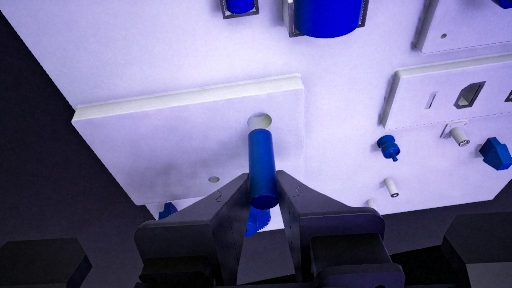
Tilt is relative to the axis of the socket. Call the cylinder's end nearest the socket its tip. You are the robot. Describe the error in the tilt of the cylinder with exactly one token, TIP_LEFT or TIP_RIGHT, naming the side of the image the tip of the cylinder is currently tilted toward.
TIP_RIGHT
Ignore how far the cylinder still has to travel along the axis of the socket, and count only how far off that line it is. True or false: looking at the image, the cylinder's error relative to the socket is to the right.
False
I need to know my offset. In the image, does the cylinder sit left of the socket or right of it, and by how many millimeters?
Left of it, 1.2 mm
